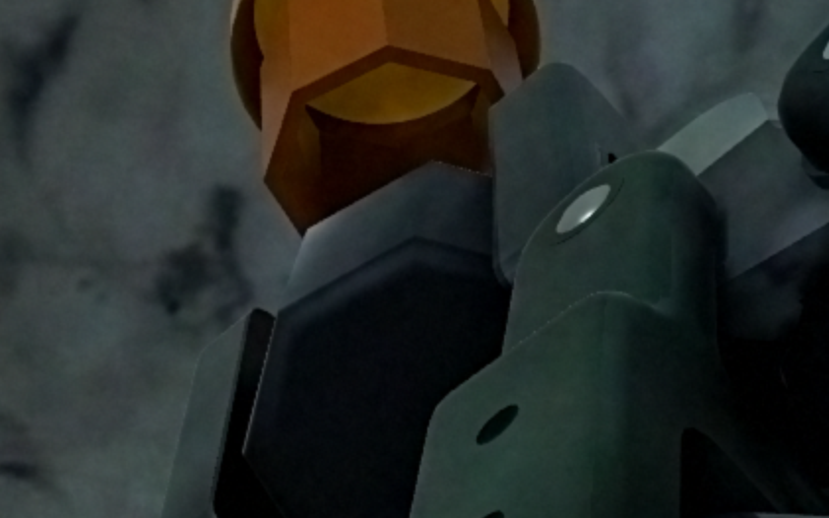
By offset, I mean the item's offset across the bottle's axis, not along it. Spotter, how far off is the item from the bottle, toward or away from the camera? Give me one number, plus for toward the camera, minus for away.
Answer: -3 mm
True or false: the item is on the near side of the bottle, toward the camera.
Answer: False
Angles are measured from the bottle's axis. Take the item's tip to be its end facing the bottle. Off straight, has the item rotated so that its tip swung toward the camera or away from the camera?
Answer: Away from the camera
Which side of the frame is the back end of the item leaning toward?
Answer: Left
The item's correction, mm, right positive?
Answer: -3 mm
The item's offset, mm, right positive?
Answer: 3 mm
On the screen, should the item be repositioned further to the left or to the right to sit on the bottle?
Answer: It should be repositioned further to the left.
